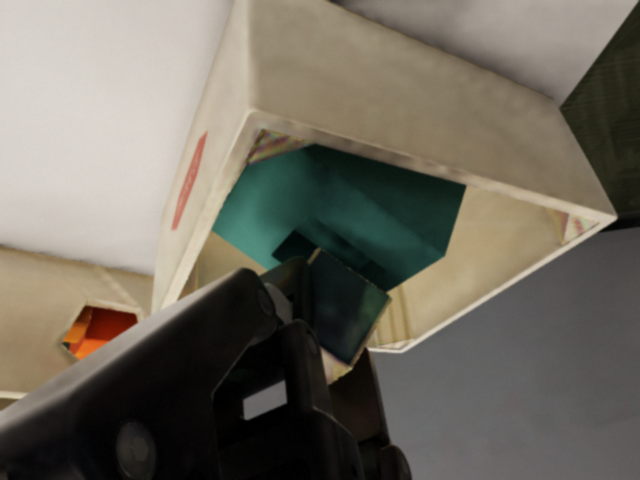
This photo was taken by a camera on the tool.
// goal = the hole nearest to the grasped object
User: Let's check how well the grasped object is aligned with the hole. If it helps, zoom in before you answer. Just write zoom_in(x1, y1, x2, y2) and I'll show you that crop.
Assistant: zoom_in(230, 140, 560, 470)
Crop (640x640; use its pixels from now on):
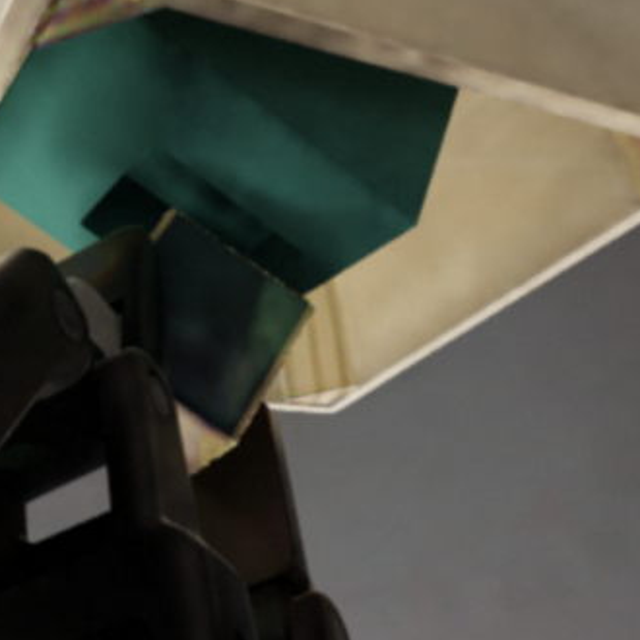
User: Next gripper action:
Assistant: Swing the grasped object's back end 7° right and 8° toward the camera, pivoting on its leading end. Twist it 11° clockwise, as seen from its back end. Shift the grasped object 9.5 mm left and 1.7 mm toward the camera. Then push it straight in.
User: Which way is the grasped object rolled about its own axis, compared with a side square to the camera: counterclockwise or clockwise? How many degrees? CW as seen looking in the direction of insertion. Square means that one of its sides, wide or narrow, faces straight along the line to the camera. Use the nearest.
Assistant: Clockwise, 2°
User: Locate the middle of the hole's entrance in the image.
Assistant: (184, 238)
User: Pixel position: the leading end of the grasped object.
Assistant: (220, 286)
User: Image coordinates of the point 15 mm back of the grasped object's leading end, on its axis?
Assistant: (176, 352)
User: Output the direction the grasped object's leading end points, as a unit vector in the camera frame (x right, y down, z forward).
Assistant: [0.52, -0.69, 0.50]
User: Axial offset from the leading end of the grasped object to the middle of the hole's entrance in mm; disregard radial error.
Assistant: 4.8 mm
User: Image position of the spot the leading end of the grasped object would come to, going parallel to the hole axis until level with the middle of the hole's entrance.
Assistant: (229, 267)
